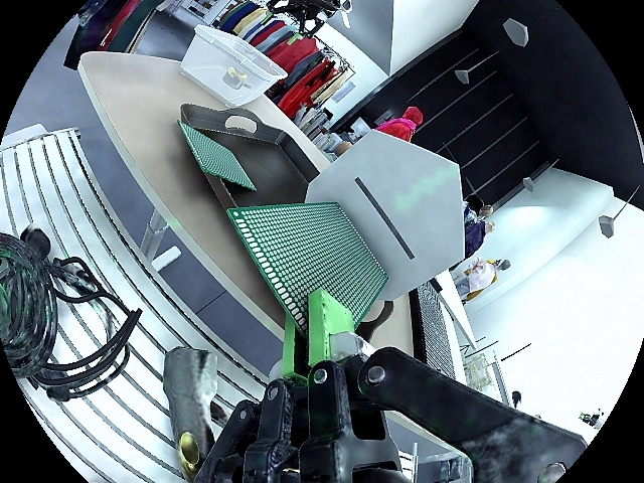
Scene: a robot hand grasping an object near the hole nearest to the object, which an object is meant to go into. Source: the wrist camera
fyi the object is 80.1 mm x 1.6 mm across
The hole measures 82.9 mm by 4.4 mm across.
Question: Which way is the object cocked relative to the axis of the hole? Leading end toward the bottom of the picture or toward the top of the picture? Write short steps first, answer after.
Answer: Leading end at (362, 239)
50 mm back along its center line: (340, 252)
If it were straight, that would be at (344, 255)
The difference has a component of 3.0 px toward the top of the picture
At about 1.46 px/mm, that's 3.0 / 1.46 = 2.1 mm
Its back end leans asin(2.1 / 50) = 2° that way, so its leading end points toward the bottom of the picture
So: Down
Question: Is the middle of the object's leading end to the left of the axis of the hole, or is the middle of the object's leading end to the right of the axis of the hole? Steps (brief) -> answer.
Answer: Leading end at (362, 239), hole at (385, 218)
Gap along the axis ≈ 3.5 mm
Pushed straight in, it lands at (363, 239)
Its miss has a component of 20.7 px left
Scale that way ≈ 1.15 px/mm
Offset = 20.7 / 1.15 = 18.0 mm
So: Left
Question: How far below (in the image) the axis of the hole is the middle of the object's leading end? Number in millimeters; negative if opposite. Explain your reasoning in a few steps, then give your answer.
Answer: Leading end at (362, 239), hole at (385, 218)
Gap along the axis ≈ 3.5 mm
Pushed straight in, it lands at (363, 239)
Its miss has a component of 22.7 px toward the bottom of the picture
Scale that way ≈ 1.16 px/mm
Offset = 22.7 / 1.16 = 19.6 mm
So: 19.6
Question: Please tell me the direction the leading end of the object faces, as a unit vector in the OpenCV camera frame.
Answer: [0.46, -0.17, 0.87]
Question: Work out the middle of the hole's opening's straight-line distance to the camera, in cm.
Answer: 19.5 cm
